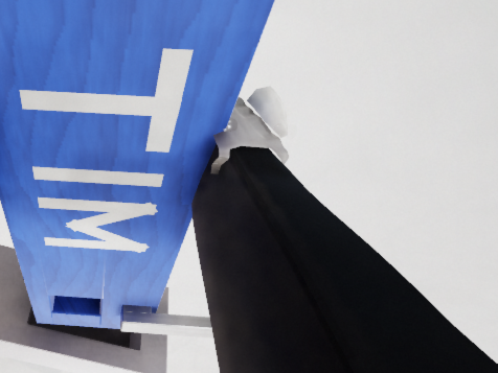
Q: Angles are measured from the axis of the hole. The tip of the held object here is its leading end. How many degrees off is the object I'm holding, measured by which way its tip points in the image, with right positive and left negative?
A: 13°

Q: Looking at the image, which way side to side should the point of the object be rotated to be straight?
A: Left

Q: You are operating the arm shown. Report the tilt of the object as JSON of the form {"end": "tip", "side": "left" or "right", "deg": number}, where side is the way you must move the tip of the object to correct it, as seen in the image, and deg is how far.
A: {"end": "tip", "side": "left", "deg": 13}

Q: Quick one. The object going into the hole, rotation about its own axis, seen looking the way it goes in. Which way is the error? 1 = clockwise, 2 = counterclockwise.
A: 2

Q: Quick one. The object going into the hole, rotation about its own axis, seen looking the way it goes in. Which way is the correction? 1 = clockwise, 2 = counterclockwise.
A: 1

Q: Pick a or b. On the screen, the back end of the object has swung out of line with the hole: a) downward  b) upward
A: b

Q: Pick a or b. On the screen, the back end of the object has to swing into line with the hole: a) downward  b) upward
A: a
